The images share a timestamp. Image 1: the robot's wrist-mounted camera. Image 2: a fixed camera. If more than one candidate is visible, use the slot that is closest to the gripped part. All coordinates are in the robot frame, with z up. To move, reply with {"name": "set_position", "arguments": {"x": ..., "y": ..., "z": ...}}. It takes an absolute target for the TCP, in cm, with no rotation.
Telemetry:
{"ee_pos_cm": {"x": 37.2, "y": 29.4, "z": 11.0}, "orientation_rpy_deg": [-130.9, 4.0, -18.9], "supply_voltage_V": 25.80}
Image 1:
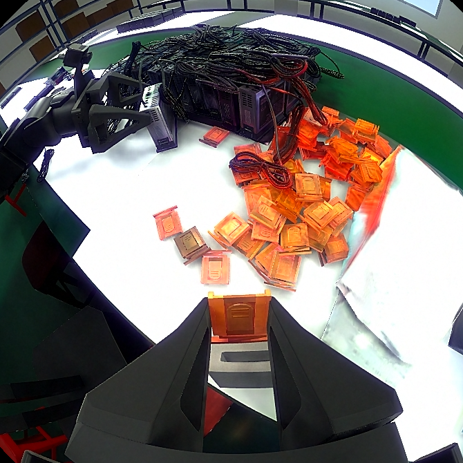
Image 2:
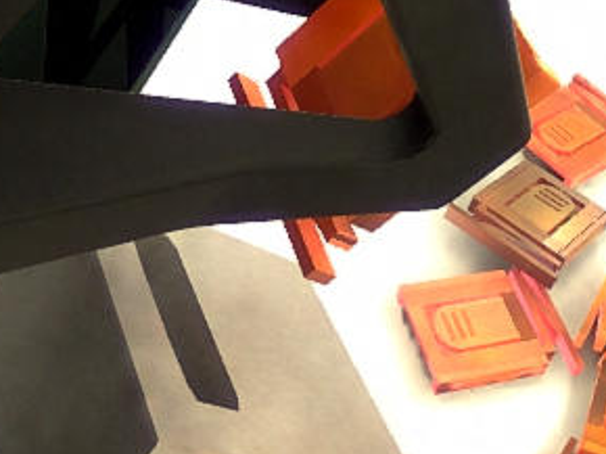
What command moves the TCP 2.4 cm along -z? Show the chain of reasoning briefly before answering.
Now at {"x": 37.2, "y": 29.4, "z": 11.0}
Move by {"x": 0.0, "y": 0.0, "z": -2.4}
x: 37.2 + 0.0 = 37.2
y: 29.4 + 0.0 = 29.4
z: 11.0 - 2.4 = 8.6
Final answer: {"name": "set_position", "arguments": {"x": 37.2, "y": 29.4, "z": 8.6}}
